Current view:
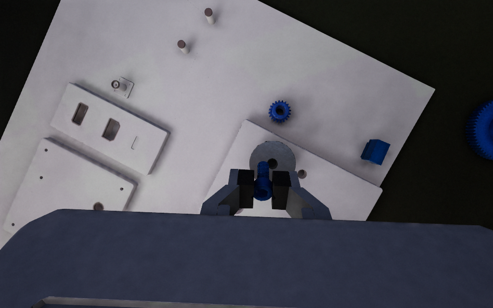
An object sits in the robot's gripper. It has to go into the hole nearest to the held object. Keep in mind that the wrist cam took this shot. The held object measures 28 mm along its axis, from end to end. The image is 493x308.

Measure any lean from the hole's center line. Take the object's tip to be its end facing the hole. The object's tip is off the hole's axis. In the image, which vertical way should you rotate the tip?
Down
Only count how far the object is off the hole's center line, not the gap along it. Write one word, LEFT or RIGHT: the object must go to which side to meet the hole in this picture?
RIGHT
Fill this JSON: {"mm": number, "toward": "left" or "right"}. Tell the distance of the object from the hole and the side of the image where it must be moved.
{"mm": 8.0, "toward": "right"}
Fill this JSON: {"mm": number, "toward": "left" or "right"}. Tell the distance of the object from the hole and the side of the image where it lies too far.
{"mm": 8.0, "toward": "left"}
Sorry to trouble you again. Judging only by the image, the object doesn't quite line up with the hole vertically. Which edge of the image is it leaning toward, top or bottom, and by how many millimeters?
Top, 2.4 mm
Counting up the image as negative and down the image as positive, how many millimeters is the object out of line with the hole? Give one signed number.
-2.4 mm
